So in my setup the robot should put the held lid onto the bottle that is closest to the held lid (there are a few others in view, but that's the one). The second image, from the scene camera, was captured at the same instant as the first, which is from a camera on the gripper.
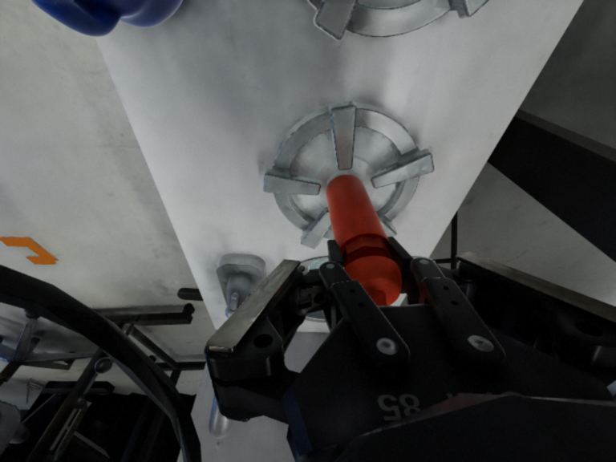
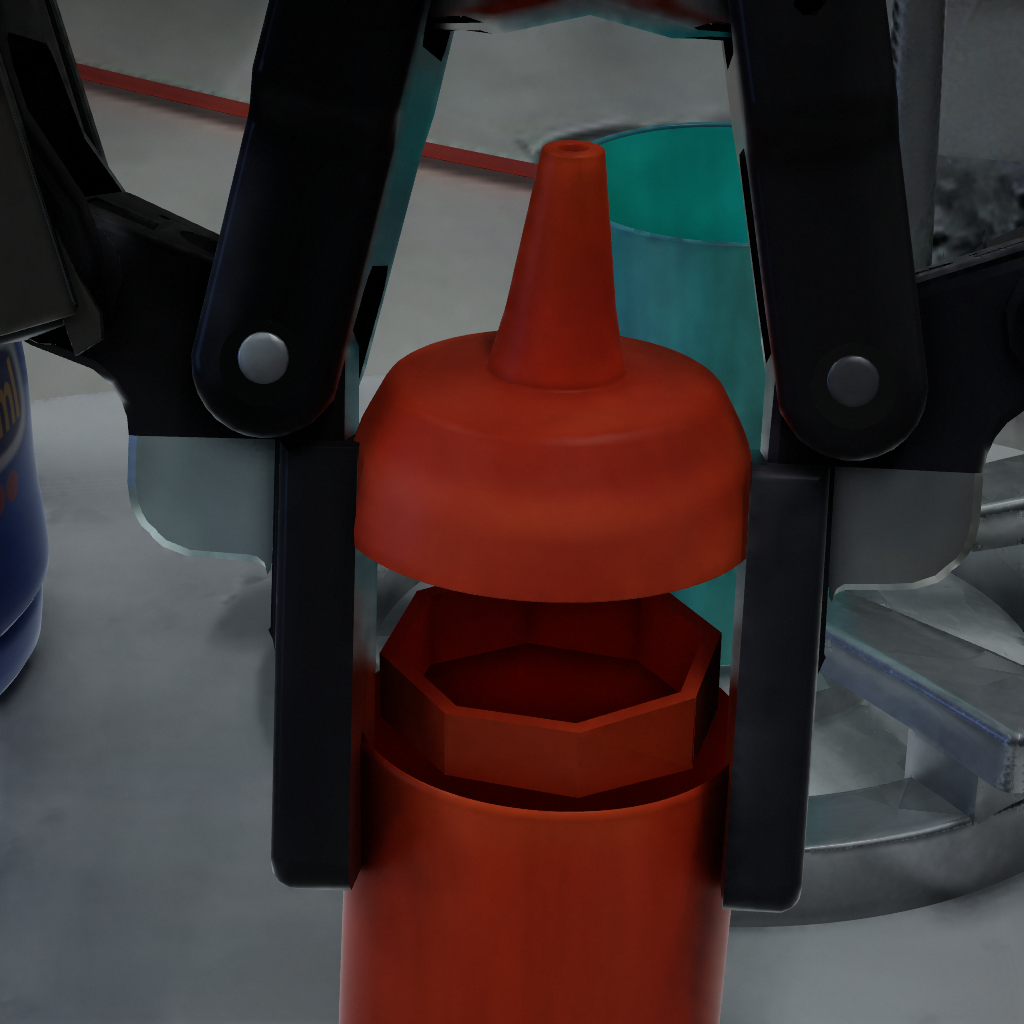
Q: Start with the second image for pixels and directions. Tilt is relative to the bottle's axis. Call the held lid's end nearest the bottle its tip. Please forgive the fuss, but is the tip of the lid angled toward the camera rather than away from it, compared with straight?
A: Yes
